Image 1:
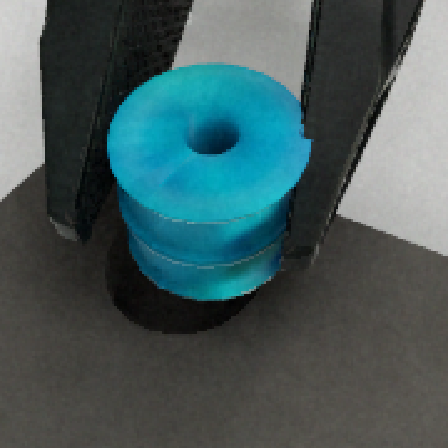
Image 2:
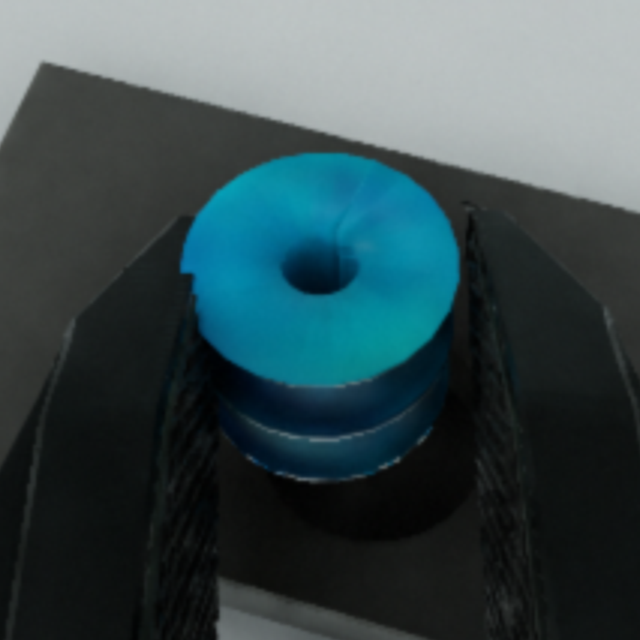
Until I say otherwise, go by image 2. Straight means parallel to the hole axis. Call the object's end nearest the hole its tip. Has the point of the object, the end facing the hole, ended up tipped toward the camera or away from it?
Toward the camera
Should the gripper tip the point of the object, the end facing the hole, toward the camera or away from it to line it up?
Away from it
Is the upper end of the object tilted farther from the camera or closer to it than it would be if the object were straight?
farther
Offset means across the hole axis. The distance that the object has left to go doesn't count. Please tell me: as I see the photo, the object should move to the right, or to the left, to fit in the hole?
To the right
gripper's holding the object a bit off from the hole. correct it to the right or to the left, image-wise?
to the right
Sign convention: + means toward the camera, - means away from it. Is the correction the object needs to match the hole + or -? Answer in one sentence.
The correction is +.
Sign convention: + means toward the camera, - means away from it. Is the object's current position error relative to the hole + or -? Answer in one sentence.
The error is -.
